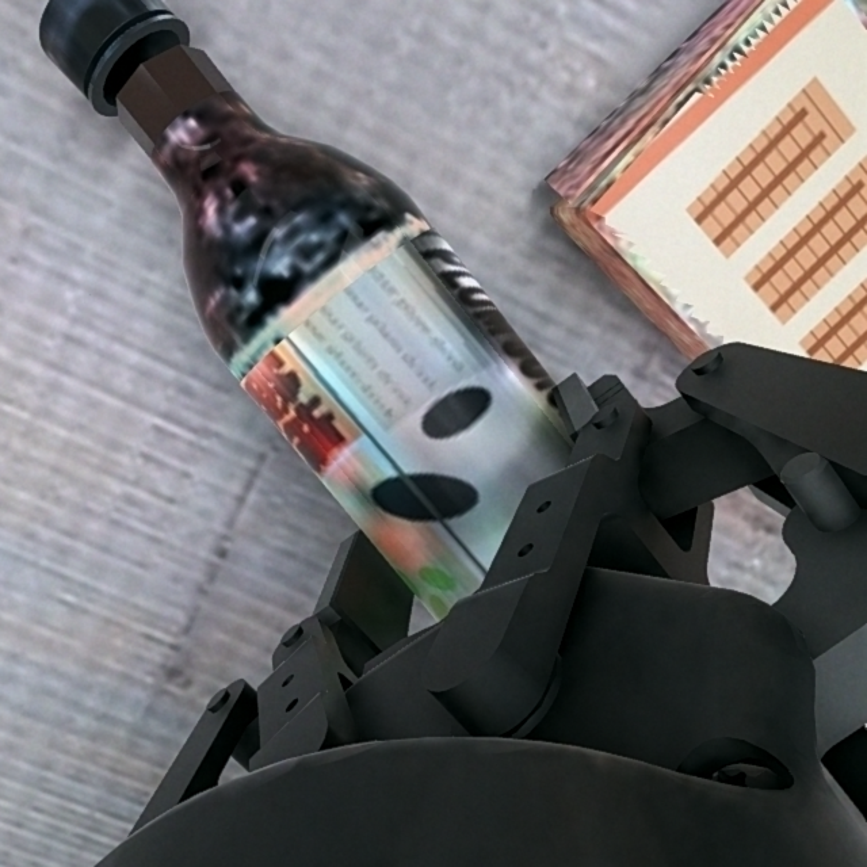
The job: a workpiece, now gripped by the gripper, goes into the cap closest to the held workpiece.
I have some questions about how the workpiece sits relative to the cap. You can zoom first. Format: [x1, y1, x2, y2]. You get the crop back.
[70, 0, 530, 460]
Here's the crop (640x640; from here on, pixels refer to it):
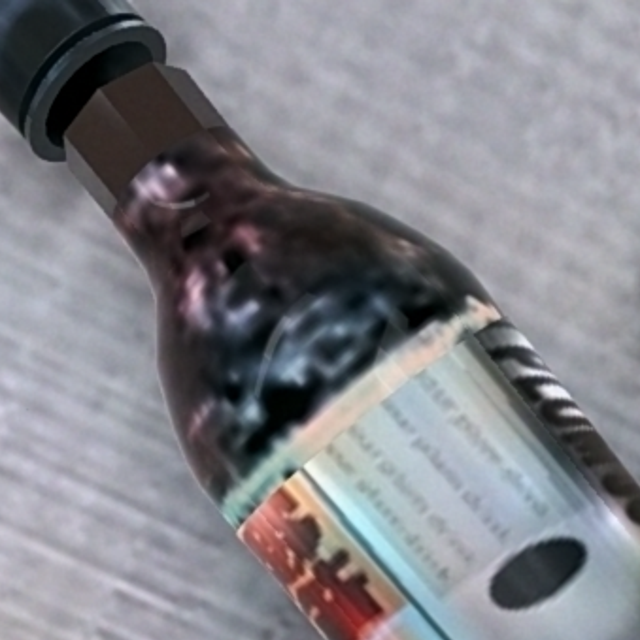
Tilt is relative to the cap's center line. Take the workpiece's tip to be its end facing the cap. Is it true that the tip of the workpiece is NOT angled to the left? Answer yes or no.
yes
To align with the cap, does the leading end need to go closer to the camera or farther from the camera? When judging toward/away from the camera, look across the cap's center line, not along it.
Farther
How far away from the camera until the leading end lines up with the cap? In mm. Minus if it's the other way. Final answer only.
14.4
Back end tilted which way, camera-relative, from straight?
Toward the camera.
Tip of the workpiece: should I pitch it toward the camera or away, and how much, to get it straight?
Toward, 1.7°
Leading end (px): (125, 118)
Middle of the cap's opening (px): (100, 96)
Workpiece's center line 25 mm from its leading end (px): (225, 242)
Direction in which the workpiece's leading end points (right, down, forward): [-0.62, -0.77, -0.15]
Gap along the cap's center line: 11.4 mm
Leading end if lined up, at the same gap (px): (147, 147)
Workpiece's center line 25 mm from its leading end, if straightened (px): (234, 236)
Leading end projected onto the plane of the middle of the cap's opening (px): (74, 62)
